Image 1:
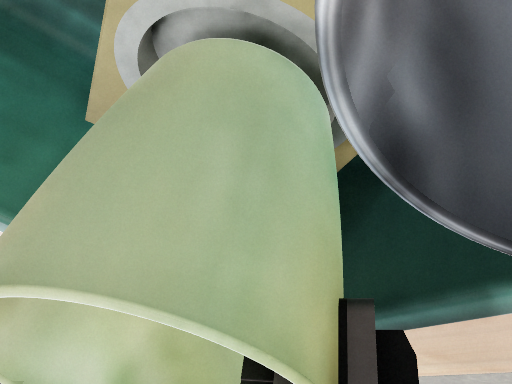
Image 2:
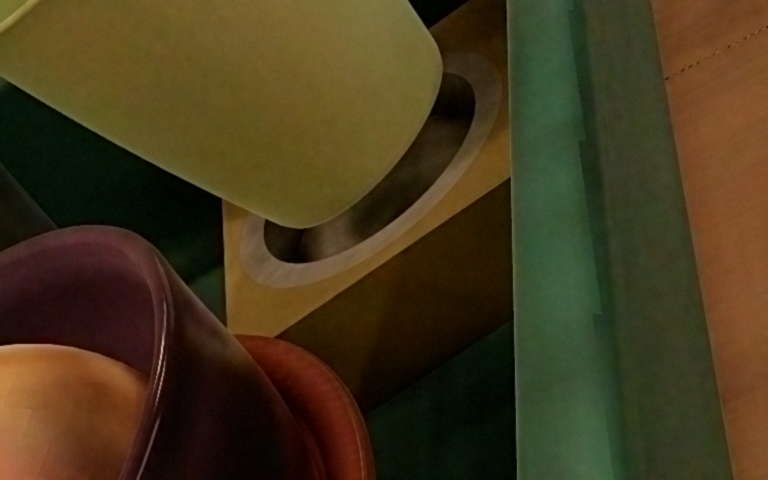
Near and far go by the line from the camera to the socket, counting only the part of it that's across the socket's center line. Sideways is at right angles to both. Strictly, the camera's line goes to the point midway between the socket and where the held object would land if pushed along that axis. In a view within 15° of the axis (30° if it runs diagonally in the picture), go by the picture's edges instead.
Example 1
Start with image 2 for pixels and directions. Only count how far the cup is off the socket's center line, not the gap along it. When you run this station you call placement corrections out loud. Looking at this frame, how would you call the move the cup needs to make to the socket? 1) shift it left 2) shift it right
1
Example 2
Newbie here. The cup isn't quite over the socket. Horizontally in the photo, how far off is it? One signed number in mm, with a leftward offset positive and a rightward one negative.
-3.1 mm
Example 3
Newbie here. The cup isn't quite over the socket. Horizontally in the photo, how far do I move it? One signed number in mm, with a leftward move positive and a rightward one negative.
+3.1 mm
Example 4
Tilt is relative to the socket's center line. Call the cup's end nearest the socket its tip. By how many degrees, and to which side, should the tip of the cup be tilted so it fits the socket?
8° to the left
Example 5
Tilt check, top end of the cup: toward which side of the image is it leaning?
Left
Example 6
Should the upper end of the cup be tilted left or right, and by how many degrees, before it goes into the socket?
Right, 8 degrees
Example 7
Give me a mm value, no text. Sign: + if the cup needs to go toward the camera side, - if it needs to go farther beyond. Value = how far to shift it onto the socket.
2.4
